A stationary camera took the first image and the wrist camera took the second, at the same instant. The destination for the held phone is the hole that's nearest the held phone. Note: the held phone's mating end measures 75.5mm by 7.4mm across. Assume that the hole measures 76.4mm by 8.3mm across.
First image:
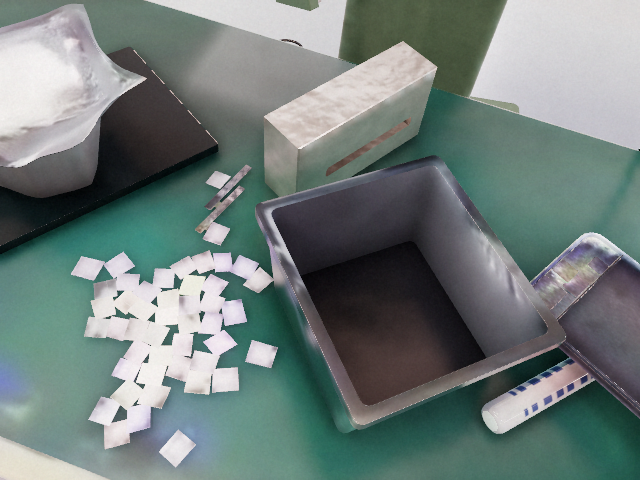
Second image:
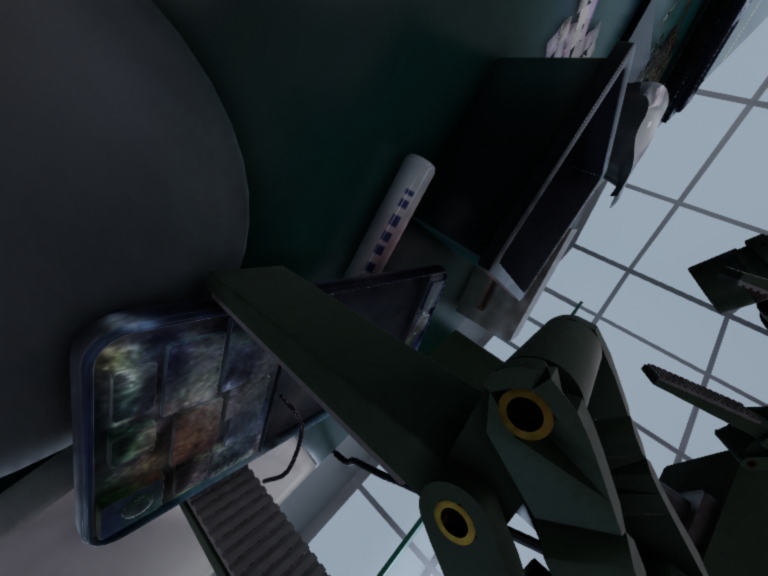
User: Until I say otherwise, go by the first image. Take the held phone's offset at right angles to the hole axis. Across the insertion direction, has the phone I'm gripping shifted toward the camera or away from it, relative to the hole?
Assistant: It has shifted away from the camera.

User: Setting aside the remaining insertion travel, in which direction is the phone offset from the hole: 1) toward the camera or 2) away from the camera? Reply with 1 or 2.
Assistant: 2

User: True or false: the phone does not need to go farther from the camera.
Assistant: True

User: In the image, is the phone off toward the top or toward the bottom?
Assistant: Top

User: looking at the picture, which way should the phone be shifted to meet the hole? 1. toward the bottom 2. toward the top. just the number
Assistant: 1
